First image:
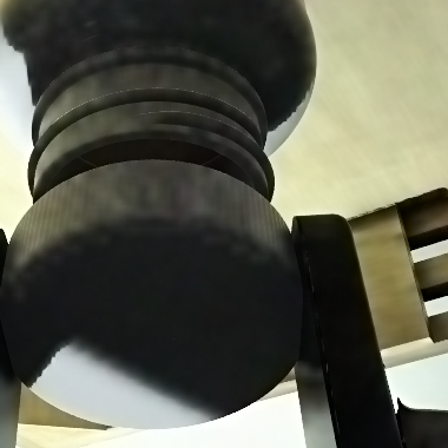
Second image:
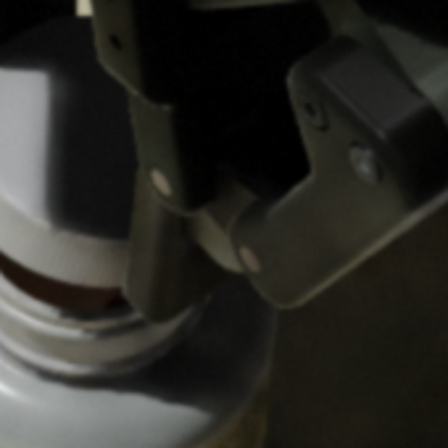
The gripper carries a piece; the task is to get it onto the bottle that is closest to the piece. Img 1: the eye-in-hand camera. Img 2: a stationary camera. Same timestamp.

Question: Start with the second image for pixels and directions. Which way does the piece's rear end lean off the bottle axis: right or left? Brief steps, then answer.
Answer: Leading end at (89, 172)
10 mm back along its center line: (102, 129)
If it were straight, that would be at (89, 137)
The difference has a component of 13.0 px right
At about 7.1 px/mm, that's 13.0 / 7.1 = 1.8 mm
Its rear end leans asin(1.8 / 10) = 10° that way, so its leading end points left
Answer: Right
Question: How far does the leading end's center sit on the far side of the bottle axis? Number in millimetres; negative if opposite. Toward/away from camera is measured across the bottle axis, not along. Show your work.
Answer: The second image: leading end at (89, 172), bottle at (87, 213)
The first image: leading end at (151, 275), bottle at (150, 210)
Let g be the gap along the axis, d the offset away from the second image's camera, and s the offset to the right in the second image
s ≈ 0.2 mm
In the second image it looks 5.9 mm out along the axis: 0.49 g + 0.87 d = 5.9
In the first image it looks 9.1 mm out along the axis: 0.8 g - 0.36 d - 0.48 s = 9.1
Solving: g = 11.6 mm, d = 0.2 mm
Answer: +0.2
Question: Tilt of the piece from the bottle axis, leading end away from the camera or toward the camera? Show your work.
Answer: If it were straight, the piece would be seen about 30° from end-on
It's seen about 39° from end-on
Its rear end leans 39 - 30 = 9° away from the camera, so its leading end points toward the camera
Answer: Toward
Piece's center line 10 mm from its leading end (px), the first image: (152, 330)
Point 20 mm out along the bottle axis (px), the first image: (153, 330)
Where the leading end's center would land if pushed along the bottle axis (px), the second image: (88, 212)
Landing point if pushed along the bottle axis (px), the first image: (150, 209)
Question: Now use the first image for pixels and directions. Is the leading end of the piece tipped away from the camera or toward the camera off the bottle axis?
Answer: Away
